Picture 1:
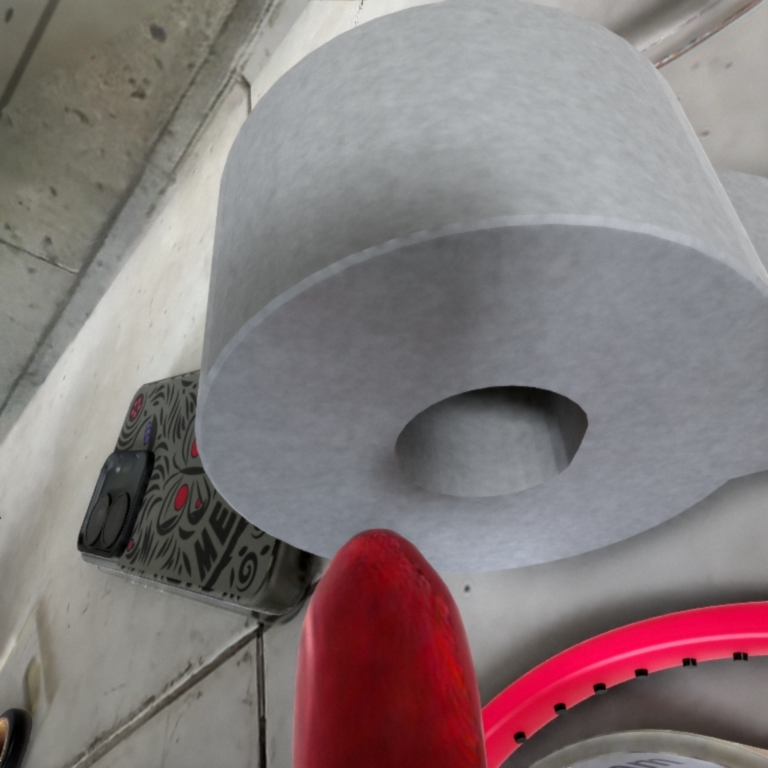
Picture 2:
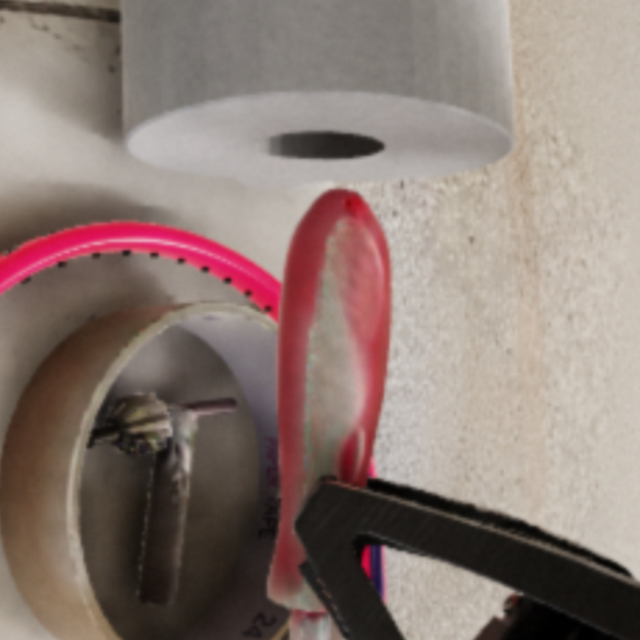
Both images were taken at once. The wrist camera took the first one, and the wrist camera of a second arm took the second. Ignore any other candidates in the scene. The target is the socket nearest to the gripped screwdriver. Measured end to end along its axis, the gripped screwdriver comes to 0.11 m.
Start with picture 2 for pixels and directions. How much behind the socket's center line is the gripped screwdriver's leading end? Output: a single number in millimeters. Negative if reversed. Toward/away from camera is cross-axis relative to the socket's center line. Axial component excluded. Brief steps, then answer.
Picture 2: leading end at (342, 190), socket at (319, 146)
Picture 1: leading end at (375, 536), socket at (492, 446)
Let g be the gap along the axis, d the offset away from picture 2's camera, and s the offset to the right in picture 2
s ≈ 4.0 mm
In picture 2 it looks 8.3 mm out along the axis: 0.97 g + 0.23 d = 8.3
In picture 1 it looks -15.8 mm across the axis (right is positive): 1.0 d - 0.05 s = -15.8
Solving: g = 12.3 mm, d = -15.6 mm
=> -15.6

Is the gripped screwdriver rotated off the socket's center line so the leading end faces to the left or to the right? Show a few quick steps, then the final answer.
Leading end at (342, 190)
50 mm back along its center line: (325, 453)
If it were straight, that would be at (344, 453)
The difference has a component of 19.1 px to the left
At about 5.35 px/mm, that's 19.1 / 5.35 = 3.6 mm
Its tail end leans asin(3.6 / 50) = 4° that way, so its leading end points to the right
=> Right

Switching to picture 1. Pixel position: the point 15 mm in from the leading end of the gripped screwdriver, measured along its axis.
(384, 661)

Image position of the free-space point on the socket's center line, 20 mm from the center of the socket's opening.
(517, 588)

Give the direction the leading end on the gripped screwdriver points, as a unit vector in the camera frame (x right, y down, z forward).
[-0.07, -0.82, 0.57]

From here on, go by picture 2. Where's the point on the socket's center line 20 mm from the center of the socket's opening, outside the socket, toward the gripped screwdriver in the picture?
(322, 240)

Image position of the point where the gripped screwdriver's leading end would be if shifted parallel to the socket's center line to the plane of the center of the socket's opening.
(340, 128)

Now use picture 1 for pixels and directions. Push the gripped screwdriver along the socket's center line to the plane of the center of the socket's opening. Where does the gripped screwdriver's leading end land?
(370, 452)
